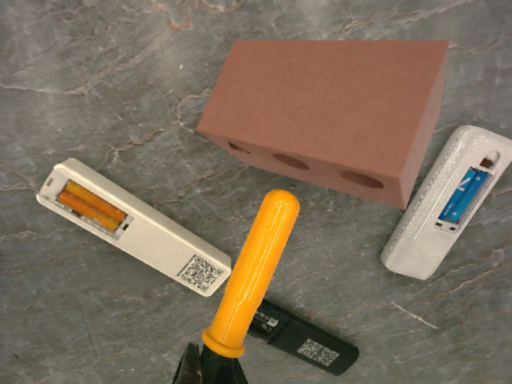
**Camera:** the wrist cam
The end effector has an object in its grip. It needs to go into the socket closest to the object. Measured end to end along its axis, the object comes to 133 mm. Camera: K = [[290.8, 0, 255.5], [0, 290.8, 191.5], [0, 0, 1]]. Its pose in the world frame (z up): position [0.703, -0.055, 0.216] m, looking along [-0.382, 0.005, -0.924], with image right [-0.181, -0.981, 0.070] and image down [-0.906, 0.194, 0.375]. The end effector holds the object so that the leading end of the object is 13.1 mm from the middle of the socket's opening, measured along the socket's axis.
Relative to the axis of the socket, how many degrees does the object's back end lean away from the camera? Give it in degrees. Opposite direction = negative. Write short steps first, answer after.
Leading end at (287, 191)
50 mm back along its center line: (242, 295)
If it were straight, that would be at (246, 296)
The difference has a component of 0.6 px towards the camera
At about 0.6 px/mm, that's 0.6 / 0.6 = 1.0 mm
Its back end leans asin(1.0 / 50) = 1° that way, so its leading end points away from the camera
Answer: -1
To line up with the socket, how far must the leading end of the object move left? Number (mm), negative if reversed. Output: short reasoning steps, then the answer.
Leading end at (287, 191), socket at (290, 161)
Gap along the axis ≈ 13.1 mm
Pushed straight in, it lands at (297, 165)
Its miss has a component of 7.6 px right
Scale that way ≈ 2.2 px/mm
Offset = 7.6 / 2.2 = 3.5 mm
Answer: 3.5
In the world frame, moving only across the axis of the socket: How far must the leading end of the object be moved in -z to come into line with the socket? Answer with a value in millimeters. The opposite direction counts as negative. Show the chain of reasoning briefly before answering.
Move right ≈ -3.5 mm, along [-0.47, -0.84, 0.28]
Move away from the camera ≈ -2.1 mm, along [-0.48, -0.02, -0.87]
z: -3.5 × 0.28 + -2.1 × -0.87 = 0.8 mm
Answer: -0.8
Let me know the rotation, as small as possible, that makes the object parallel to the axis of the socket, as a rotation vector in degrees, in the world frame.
[0, -1, 2]
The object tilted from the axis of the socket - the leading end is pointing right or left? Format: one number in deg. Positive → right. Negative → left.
2
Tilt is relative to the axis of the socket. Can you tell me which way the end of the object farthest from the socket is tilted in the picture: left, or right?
Left
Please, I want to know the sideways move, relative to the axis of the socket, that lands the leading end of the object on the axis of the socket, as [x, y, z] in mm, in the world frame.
[2.7, 2.9, 0.9]
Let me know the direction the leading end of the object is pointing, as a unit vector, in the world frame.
[0.72, -0.57, -0.40]
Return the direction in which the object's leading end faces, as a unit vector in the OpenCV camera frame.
[0.40, -0.91, 0.10]
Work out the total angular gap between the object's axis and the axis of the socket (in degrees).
2 deg
